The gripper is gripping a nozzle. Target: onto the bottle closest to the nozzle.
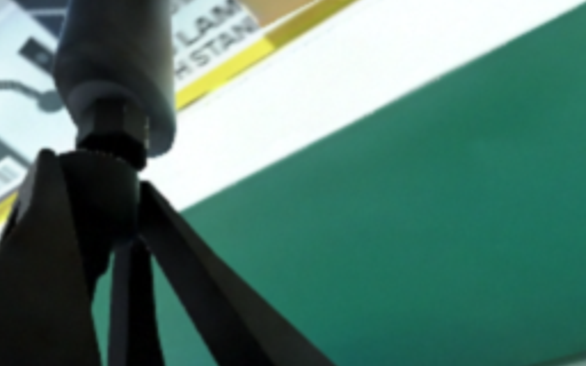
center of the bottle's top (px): (110, 156)
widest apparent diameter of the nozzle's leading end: 99 px
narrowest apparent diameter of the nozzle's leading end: 47 px
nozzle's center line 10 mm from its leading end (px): (85, 211)
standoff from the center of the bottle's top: 8.4 mm
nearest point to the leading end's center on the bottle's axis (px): (108, 179)
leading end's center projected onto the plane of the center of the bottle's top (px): (93, 152)
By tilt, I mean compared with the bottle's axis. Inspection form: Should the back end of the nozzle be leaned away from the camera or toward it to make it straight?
The back end should be leaned 14.3° toward the camera.
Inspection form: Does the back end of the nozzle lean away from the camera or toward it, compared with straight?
The back end leans 14.3° away from the camera.
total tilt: 14.3 deg
